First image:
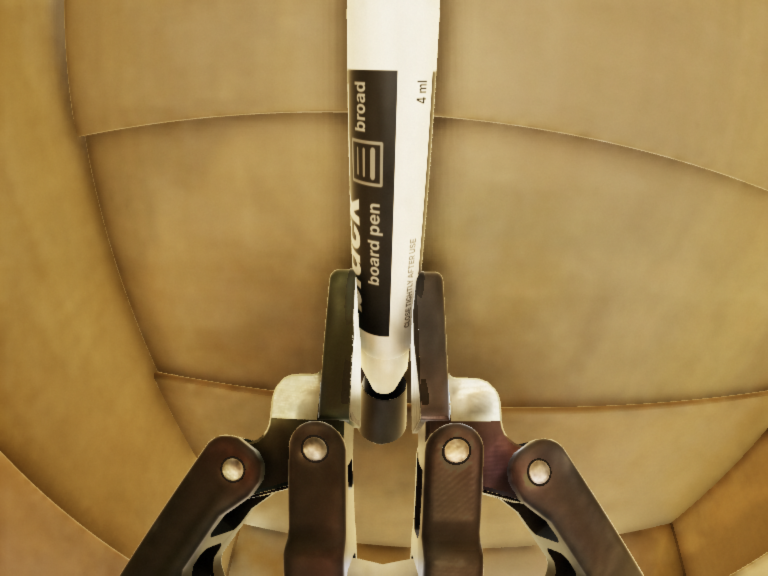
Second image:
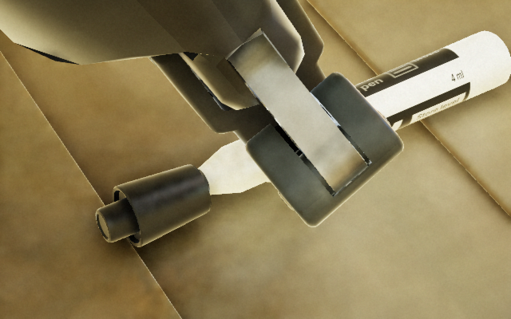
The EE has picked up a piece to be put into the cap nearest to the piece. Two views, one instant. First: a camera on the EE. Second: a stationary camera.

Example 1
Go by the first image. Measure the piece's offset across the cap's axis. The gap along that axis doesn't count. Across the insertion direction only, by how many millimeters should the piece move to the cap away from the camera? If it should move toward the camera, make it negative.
+1.9 mm

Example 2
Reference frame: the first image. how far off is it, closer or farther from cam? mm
closer, 1.9 mm
